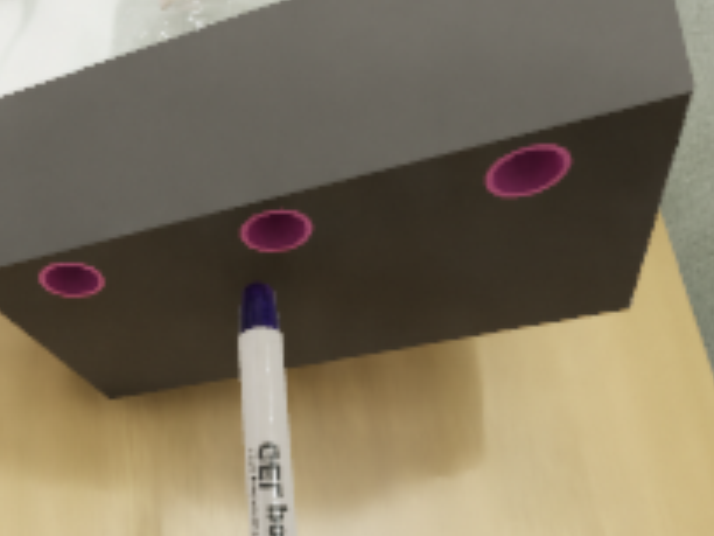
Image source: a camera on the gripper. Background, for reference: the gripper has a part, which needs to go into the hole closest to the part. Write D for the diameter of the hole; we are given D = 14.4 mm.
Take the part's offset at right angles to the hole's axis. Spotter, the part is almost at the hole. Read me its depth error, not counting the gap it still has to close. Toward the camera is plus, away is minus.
-9.1 mm
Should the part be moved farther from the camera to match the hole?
No
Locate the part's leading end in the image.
(256, 286)
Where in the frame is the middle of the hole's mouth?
(276, 231)
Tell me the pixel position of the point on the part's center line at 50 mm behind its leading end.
(268, 477)
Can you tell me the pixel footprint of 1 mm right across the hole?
4.2
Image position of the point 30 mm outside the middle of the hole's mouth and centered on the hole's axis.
(282, 345)
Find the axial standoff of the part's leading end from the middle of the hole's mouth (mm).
8.9 mm
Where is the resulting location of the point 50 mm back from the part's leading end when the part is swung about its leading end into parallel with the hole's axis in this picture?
(265, 479)
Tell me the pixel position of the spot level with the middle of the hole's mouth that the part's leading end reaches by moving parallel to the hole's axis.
(255, 254)
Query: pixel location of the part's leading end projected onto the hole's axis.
(277, 264)
